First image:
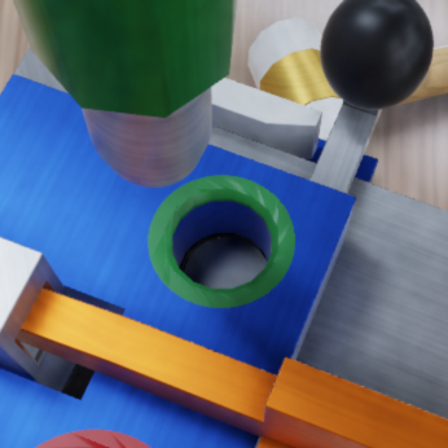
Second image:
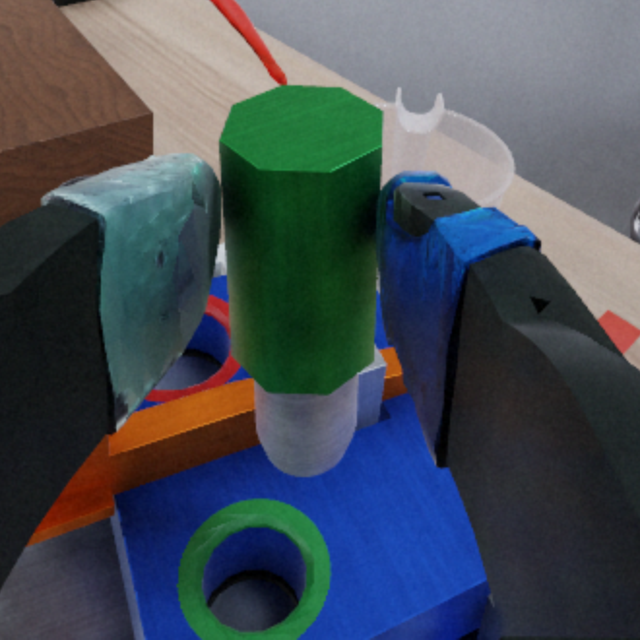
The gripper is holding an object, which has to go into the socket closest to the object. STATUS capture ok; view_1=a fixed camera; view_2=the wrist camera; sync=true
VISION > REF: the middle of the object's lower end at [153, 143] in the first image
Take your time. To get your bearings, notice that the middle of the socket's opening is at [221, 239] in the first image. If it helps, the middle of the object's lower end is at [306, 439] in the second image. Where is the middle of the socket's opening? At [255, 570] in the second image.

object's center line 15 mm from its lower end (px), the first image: [143, 77]
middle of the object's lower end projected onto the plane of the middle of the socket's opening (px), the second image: [296, 541]
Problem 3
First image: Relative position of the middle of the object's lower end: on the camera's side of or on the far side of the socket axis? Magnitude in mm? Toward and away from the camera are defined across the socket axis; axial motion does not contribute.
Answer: 3 mm to the far side
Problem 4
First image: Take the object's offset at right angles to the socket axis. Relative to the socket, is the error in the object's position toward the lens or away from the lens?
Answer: Away from the lens
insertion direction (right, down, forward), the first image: [-0.03, 0.29, 0.96]
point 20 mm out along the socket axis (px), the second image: [260, 496]
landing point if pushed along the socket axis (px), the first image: [173, 233]
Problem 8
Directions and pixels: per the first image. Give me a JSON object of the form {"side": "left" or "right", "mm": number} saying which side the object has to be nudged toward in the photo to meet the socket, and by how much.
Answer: {"side": "right", "mm": 8}
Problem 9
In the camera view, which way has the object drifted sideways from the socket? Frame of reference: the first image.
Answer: To the left
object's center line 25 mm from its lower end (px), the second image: [305, 330]
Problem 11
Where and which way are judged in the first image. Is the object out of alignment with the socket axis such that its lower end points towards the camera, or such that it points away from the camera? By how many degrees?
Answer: 4° away
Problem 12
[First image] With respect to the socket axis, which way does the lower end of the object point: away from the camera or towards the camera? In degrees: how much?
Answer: 4° away
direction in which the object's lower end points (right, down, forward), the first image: [-0.08, 0.24, 0.97]
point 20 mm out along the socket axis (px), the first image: [216, 179]
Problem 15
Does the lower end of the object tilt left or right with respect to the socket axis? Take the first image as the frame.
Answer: left
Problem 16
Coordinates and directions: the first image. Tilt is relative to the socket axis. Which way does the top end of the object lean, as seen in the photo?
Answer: Right
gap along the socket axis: 27 mm
